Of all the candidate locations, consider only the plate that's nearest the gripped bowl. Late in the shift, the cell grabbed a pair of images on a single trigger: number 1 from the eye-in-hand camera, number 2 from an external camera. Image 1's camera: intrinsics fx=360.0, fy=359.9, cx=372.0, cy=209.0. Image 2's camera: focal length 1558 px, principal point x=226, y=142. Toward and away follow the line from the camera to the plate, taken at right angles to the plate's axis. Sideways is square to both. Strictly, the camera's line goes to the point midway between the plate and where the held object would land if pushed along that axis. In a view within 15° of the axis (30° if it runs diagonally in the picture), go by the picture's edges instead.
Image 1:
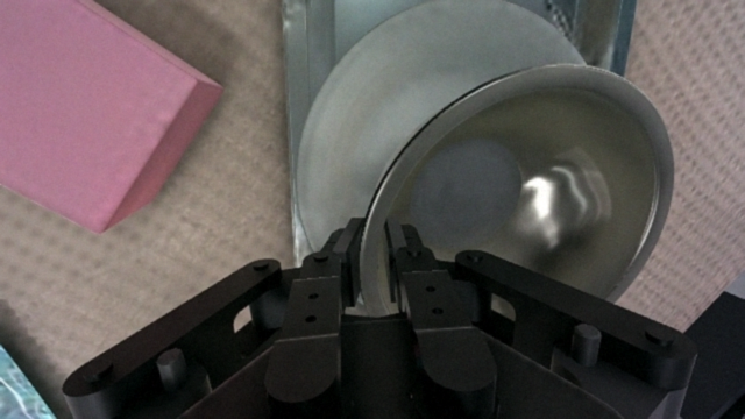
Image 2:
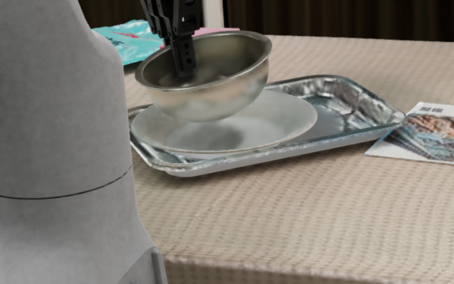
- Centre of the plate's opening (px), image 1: x=465, y=181
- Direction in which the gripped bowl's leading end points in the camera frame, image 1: [-0.22, -0.41, 0.88]
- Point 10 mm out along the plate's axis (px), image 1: x=474, y=184
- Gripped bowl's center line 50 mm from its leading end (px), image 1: x=521, y=243
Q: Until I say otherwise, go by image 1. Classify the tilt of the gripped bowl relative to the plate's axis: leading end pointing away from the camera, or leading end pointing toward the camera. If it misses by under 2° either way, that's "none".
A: Toward
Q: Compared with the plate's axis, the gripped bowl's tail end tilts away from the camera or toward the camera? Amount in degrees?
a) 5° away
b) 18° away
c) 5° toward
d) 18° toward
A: a
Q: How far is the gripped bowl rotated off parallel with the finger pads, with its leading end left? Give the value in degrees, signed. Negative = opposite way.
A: 11
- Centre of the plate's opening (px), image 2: x=223, y=118
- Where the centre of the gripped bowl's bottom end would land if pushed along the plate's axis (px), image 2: x=216, y=118
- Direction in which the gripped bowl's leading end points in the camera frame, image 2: [0.22, 0.89, 0.41]
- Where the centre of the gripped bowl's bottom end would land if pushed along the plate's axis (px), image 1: x=457, y=192
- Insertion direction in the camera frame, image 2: [0.07, 0.94, 0.34]
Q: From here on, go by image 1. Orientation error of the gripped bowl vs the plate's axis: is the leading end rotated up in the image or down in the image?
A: Up
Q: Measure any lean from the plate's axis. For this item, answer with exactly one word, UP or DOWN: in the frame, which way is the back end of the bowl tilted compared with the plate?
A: DOWN
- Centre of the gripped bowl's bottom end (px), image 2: x=215, y=108
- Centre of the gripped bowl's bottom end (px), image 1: x=465, y=196
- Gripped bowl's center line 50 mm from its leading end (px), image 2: x=203, y=61
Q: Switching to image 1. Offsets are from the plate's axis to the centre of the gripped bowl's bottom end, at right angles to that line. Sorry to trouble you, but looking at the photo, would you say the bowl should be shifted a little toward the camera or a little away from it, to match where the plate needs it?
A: away
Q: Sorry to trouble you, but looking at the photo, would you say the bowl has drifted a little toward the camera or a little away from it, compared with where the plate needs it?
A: toward
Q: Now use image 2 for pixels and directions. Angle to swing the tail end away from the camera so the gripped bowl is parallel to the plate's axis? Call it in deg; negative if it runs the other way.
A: 4
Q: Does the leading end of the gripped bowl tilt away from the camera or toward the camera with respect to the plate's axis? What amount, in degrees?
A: Away, 4°
